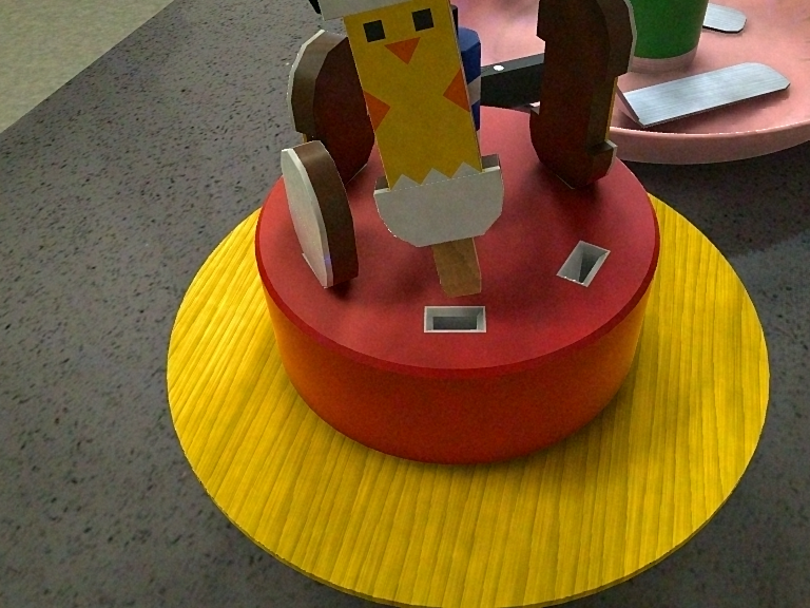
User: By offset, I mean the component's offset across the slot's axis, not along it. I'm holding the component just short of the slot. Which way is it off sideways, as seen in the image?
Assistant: Right.
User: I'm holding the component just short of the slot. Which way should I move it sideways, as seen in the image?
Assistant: Left.
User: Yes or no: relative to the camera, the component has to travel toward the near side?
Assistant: Yes
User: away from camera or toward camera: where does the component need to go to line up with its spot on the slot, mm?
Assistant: toward camera, 1.6 mm
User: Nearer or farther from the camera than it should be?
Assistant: farther
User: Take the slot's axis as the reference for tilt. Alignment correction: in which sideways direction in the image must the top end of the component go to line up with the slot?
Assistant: Right
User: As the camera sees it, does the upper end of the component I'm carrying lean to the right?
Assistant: No
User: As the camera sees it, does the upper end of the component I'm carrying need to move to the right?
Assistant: Yes
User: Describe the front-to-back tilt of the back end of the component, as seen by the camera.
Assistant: Leaning away from the camera
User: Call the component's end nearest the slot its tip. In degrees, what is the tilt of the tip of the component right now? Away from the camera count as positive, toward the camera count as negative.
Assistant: -13°
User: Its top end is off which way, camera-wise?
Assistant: Away from the camera.
